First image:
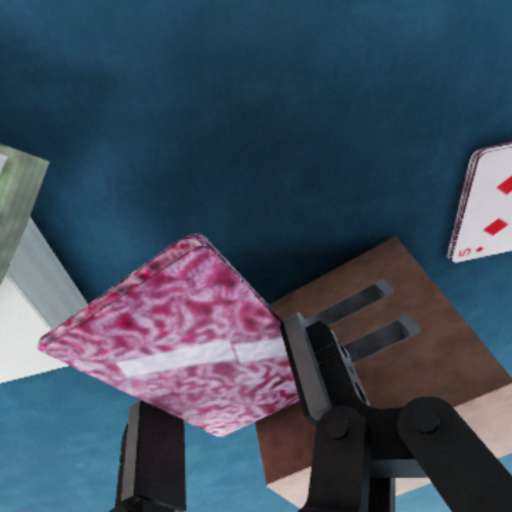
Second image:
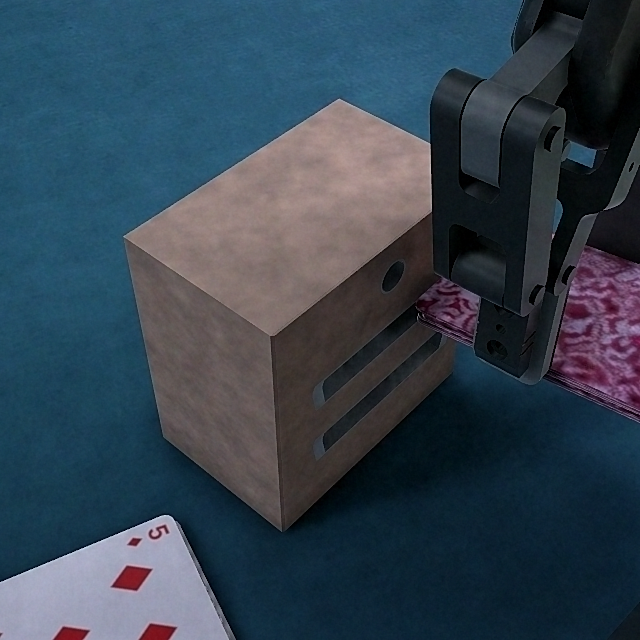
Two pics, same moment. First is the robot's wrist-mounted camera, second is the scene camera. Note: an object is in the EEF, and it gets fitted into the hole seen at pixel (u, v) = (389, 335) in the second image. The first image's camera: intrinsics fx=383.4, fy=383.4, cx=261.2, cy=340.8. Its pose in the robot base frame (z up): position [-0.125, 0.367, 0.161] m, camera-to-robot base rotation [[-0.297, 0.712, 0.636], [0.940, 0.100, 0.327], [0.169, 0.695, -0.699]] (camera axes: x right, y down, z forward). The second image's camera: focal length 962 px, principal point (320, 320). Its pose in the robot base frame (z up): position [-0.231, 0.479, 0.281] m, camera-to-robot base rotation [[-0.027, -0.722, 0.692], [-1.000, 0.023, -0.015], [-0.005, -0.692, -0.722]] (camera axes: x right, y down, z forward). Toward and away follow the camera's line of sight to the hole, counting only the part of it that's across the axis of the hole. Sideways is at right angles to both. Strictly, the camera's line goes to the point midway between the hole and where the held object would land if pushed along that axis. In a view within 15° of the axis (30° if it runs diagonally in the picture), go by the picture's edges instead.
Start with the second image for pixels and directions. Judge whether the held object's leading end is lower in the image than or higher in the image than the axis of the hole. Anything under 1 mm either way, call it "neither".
higher
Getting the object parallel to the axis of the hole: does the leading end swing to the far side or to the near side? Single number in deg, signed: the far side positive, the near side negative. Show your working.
If it were straight, the object would be seen about 68° from end-on
It's seen about 66° from end-on
Its back end leans 68 - 66 = 2° to the near side, so its leading end points to the far side
Final answer: -2
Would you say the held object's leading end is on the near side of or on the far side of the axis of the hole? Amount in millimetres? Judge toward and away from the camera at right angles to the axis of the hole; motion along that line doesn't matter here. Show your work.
The second image: leading end at (461, 265), hole at (389, 335)
The first image: leading end at (273, 406), hole at (336, 360)
Let g be the gap along the axis, d the offset away from the second image's camera, and s the offset downward in the second image
s ≈ -31.2 mm
In the second image it looks 7.7 mm out along the axis: 0.92 g + 0.4 d + 0.02 s = 7.7
In the first image it looks -32.7 mm across the axis (right is positive): -0.53 d + 0.85 s = -32.7
Solving: g = 4.0 mm, d = 11.7 mm
Final answer: far side, 11.7 mm
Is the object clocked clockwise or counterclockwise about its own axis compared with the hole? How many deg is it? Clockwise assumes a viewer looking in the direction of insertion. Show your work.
Across its leading end, its midline runs from (460, 272) to (461, 258)
Matched to the hole, that would run from (461, 272) to (461, 258)
So it's rolled about 1° clockwise
Final answer: clockwise, 1°
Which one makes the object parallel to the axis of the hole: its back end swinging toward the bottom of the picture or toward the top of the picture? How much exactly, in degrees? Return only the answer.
down, 7°
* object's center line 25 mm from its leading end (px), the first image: (242, 384)
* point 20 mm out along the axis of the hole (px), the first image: (318, 333)
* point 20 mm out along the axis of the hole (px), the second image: (439, 366)
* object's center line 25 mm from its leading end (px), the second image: (529, 292)
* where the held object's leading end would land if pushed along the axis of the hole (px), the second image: (451, 259)
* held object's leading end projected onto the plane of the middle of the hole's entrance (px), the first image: (278, 410)
